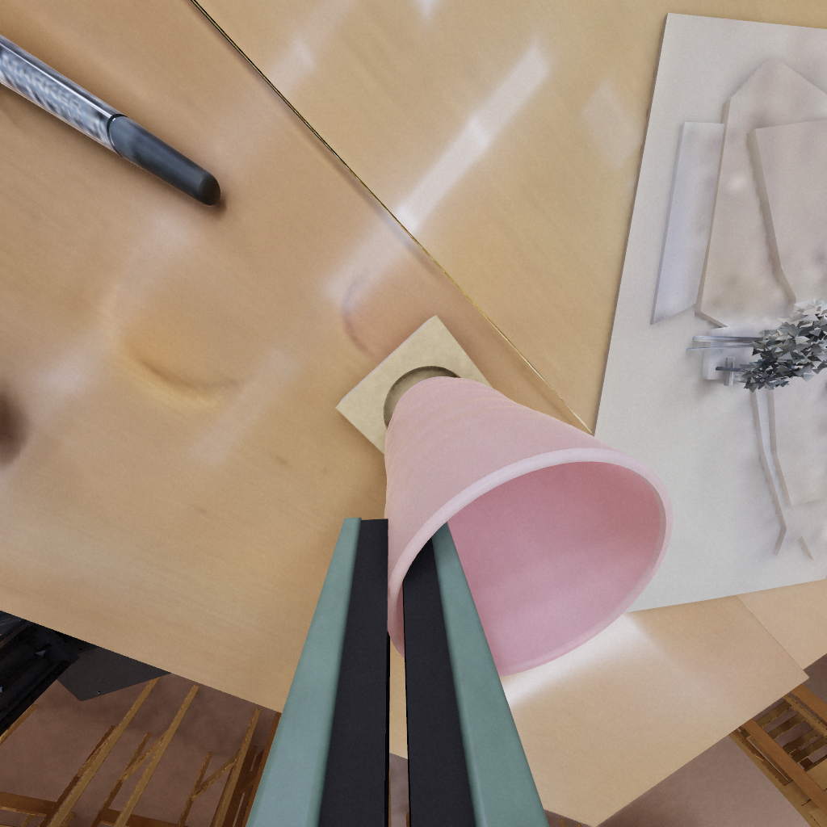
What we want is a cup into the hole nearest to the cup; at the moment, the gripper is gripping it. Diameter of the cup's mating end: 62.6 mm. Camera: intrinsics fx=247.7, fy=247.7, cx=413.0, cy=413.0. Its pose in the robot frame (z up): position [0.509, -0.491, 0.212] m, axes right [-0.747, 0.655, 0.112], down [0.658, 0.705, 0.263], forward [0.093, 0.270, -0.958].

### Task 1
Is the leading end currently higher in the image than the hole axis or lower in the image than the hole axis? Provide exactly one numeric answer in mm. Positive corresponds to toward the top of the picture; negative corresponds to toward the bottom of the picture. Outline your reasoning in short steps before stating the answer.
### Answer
Leading end at (438, 422), hole at (429, 412)
Gap along the axis ≈ 17.8 mm
Pushed straight in, it lands at (432, 415)
Its miss has a component of 2.6 px toward the bottom of the picture
Scale that way ≈ 1.39 px/mm
Offset = 2.6 / 1.39 = 1.9 mm
Final answer: -1.9

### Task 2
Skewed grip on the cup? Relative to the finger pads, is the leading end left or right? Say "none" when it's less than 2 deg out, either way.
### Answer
Left

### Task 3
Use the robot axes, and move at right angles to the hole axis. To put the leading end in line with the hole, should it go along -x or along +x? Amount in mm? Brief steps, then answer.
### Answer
Move right ≈ -2.3 mm, along [-0.75, 0.66, 0.00]
Move toward the bottom of the picture ≈ -1.9 mm, along [0.66, 0.75, 0.00]
x: -2.3 × -0.75 + -1.9 × 0.66 = 0.5 mm
Final answer: +x, 0.5 mm

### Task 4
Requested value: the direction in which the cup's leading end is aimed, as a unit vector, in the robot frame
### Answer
[0.00, -0.12, -0.99]

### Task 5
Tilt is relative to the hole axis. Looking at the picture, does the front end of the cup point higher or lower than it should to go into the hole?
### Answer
higher

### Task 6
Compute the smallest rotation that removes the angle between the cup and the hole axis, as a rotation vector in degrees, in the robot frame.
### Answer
[7, 0, 0]

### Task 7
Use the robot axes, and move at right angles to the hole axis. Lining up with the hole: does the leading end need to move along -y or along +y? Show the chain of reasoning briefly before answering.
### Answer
Move right ≈ -2.3 mm, along [-0.75, 0.66, 0.00]
Move toward the bottom of the picture ≈ -1.9 mm, along [0.66, 0.75, 0.00]
y: -2.3 × 0.66 + -1.9 × 0.75 = -2.9 mm
Final answer: -y

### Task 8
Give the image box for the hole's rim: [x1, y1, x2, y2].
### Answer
[383, 366, 474, 455]

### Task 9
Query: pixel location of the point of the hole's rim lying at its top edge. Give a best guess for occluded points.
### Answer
(430, 365)

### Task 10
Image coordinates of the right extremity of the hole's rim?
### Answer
(474, 411)

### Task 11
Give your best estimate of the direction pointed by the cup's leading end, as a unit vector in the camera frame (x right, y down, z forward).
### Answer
[-0.19, -0.35, 0.92]

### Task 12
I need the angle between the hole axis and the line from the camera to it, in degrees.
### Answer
18 deg

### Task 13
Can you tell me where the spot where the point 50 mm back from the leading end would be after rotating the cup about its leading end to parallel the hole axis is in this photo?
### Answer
(462, 457)
